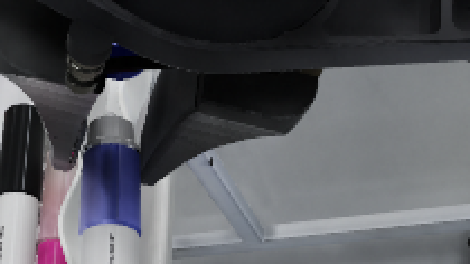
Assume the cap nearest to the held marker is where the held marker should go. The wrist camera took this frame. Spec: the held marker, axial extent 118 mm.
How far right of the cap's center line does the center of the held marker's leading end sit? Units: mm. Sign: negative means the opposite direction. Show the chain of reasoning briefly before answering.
Leading end at (111, 113), cap at (117, 62)
Gap along the axis ≈ 22.0 mm
Pushed straight in, it lands at (117, 55)
Its miss has a component of 1.0 px left
Scale that way ≈ 3.29 px/mm
Offset = 1.0 / 3.29 = 0.3 mm
So: -0.3
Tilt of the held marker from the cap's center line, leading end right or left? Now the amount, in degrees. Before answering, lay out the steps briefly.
Leading end at (111, 113)
30 mm back along its center line: (109, 207)
If it were straight, that would be at (100, 199)
The difference has a component of 9.5 px right
At about 3.6 px/mm, that's 9.5 / 3.6 = 2.6 mm
Its rear end leans asin(2.6 / 30) = 5° that way, so its leading end points left
So: 5° left
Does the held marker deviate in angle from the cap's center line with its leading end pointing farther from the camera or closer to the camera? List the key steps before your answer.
Leading end at (111, 113)
30 mm back along its center line: (109, 207)
If it were straight, that would be at (100, 199)
The difference has a component of 7.1 px farther from the camera
At about 1.99 px/mm, that's 7.1 / 1.99 = 3.6 mm
Its rear end leans asin(3.6 / 30) = 7° that way, so its leading end points closer to the camera
So: Closer
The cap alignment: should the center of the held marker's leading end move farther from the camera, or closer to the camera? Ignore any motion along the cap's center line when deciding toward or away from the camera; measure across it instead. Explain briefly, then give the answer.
Leading end at (111, 113), cap at (117, 62)
Gap along the axis ≈ 22.0 mm
Pushed straight in, it lands at (117, 55)
Its miss has a component of 7.3 px closer to the camera
Scale that way ≈ 2.34 px/mm
Offset = 7.3 / 2.34 = 3.1 mm
So: Farther
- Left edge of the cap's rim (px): (93, 59)
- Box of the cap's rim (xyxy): [94, 45, 141, 79]
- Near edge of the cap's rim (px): (119, 45)
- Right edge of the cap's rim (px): (142, 65)
